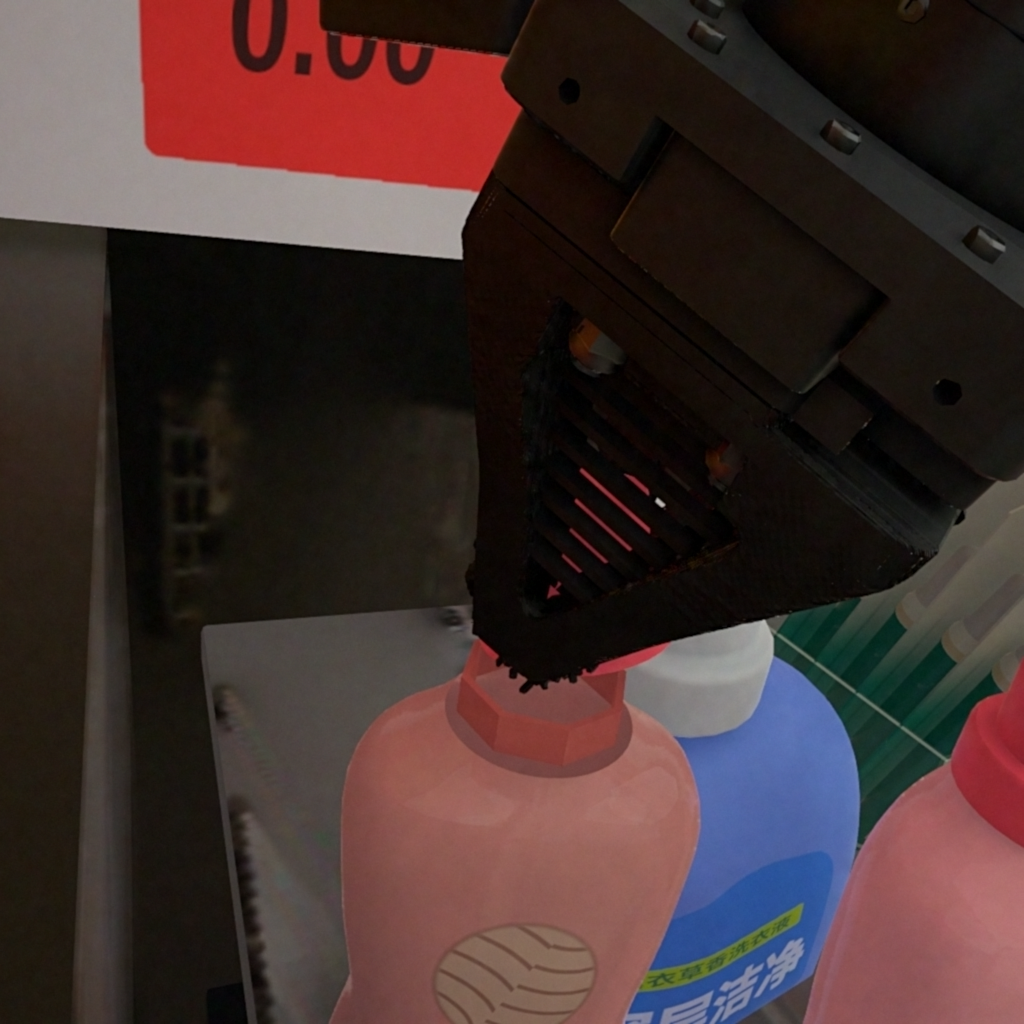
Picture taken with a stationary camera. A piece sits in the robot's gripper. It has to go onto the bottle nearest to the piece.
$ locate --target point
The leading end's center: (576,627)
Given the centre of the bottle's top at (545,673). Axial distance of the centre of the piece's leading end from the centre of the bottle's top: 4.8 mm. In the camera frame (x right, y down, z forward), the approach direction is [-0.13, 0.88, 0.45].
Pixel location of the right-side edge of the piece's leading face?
(676,626)
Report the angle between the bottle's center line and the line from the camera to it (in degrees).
54 degrees
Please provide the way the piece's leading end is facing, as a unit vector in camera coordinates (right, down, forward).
[0.08, 0.94, 0.34]
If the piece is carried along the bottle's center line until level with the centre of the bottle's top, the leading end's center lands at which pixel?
(572,648)
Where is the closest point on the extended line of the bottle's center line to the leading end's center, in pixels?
(549,652)
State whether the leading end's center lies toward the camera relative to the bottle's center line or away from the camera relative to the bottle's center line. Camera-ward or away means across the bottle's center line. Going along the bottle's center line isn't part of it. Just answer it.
Away
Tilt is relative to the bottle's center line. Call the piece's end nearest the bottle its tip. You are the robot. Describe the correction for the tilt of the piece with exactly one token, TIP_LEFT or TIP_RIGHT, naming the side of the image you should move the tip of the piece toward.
TIP_LEFT
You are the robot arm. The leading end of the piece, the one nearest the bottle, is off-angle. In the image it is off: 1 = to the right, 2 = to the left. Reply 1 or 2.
1
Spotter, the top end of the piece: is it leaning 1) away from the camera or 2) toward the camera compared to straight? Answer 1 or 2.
1
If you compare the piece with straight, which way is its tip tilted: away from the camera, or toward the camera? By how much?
Toward the camera, 5 degrees
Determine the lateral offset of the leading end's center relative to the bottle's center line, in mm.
10.5 mm
